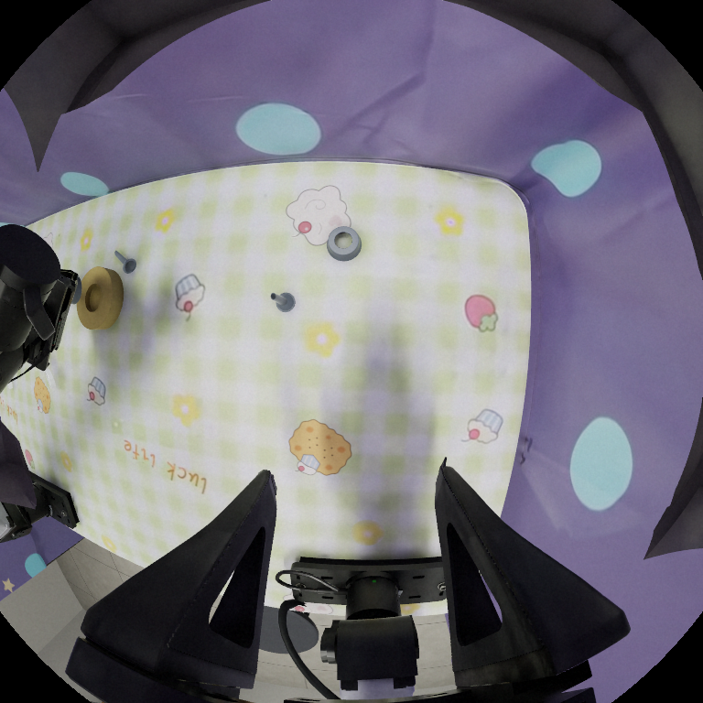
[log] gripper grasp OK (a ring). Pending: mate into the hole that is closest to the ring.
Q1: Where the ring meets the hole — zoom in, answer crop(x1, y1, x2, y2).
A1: crop(40, 240, 140, 340)
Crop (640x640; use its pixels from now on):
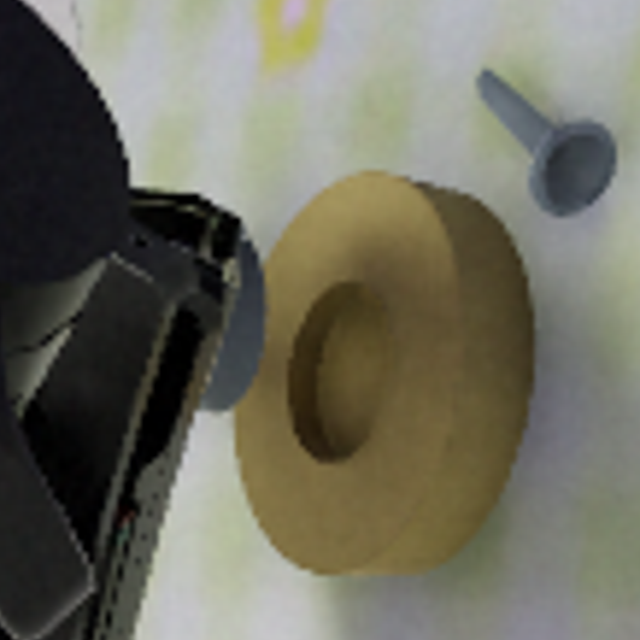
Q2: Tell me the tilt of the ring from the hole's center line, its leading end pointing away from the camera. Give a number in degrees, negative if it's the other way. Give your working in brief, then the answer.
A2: If it were straight, the ring would be seen about 55° from end-on
It's seen about 56° from end-on
Its rear end leans 56 - 55 = 1° farther from the camera, so its leading end points closer to the camera
So: -1
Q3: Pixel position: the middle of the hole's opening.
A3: (337, 371)
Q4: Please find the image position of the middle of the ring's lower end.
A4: (219, 318)
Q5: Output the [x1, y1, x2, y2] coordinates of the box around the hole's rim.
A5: [287, 280, 391, 463]
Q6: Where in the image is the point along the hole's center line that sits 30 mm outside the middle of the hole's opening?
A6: (232, 357)
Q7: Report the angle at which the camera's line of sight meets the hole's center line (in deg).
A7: 51°
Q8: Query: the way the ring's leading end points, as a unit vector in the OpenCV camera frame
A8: [0.06, -0.16, 0.99]
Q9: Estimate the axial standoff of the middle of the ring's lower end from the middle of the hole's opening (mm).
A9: 36.2 mm
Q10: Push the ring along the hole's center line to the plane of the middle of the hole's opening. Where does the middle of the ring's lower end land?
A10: (347, 338)
